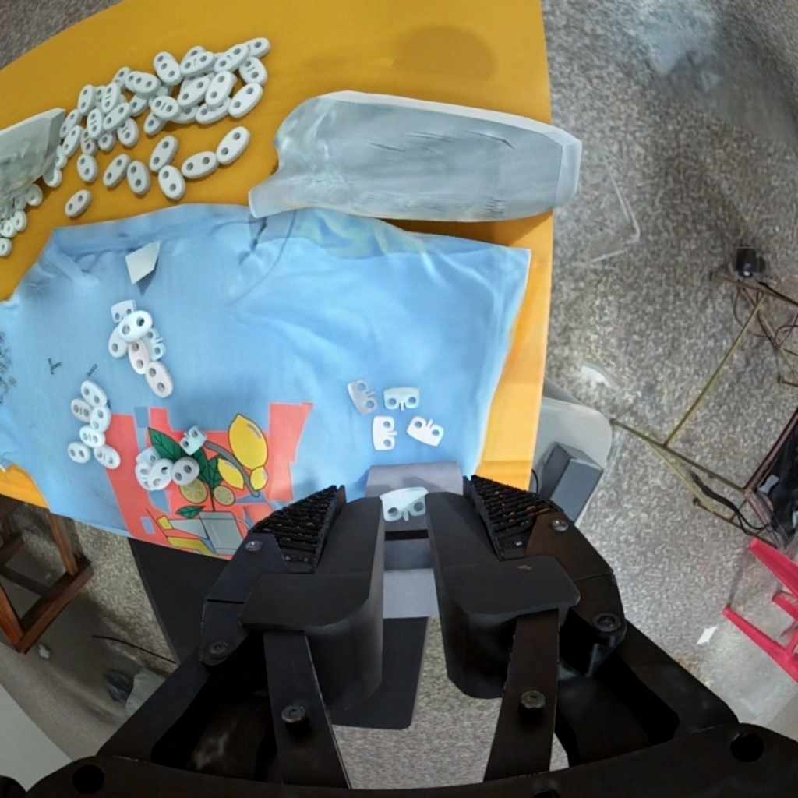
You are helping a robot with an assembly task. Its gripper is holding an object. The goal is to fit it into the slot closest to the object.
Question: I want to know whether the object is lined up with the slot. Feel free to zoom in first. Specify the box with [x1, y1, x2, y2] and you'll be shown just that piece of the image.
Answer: [350, 440, 490, 580]
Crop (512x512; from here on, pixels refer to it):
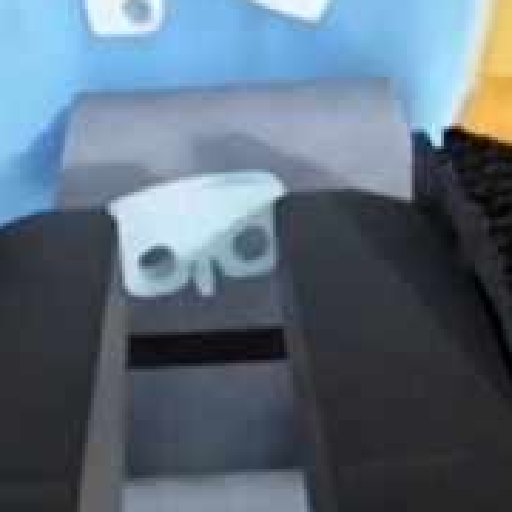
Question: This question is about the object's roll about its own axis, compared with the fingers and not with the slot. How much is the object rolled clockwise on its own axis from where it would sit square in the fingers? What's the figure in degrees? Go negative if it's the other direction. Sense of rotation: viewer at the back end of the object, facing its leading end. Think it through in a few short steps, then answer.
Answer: Across its leading end, its midline runs from (140, 300) to (264, 275)
Square in the fingers, that would run from (138, 292) to (267, 283)
So it's rolled about 15° counterclockwise
Final answer: -15
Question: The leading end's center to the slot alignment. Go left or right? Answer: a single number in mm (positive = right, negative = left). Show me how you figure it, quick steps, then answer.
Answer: Leading end at (203, 288), slot at (189, 348)
Gap along the axis ≈ 8.0 mm
Pushed straight in, it lands at (208, 348)
Its miss has a component of 18.7 px right
Scale that way ≈ 9.18 px/mm
Offset = 18.7 / 9.18 = 2.0 mm
Final answer: -2.0
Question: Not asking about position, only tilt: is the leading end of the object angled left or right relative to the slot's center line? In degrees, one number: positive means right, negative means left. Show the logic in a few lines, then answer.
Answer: Leading end at (203, 288)
10 mm back along its center line: (197, 204)
If it were straight, that would be at (196, 207)
The difference has a component of 0.9 px right
At about 9.66 px/mm, that's 0.9 / 9.66 = 0.1 mm
Its back end leans asin(0.1 / 10) = 1° that way, so its leading end points left
Final answer: -1
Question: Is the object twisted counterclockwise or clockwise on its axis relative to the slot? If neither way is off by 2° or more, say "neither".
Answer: Counterclockwise
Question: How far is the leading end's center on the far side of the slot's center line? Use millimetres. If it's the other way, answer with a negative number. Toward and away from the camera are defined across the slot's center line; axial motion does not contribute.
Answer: -0.3
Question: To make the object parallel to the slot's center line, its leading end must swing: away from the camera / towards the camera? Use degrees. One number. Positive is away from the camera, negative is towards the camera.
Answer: 3
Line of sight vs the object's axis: 60°
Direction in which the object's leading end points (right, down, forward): [0.07, 0.97, 0.22]
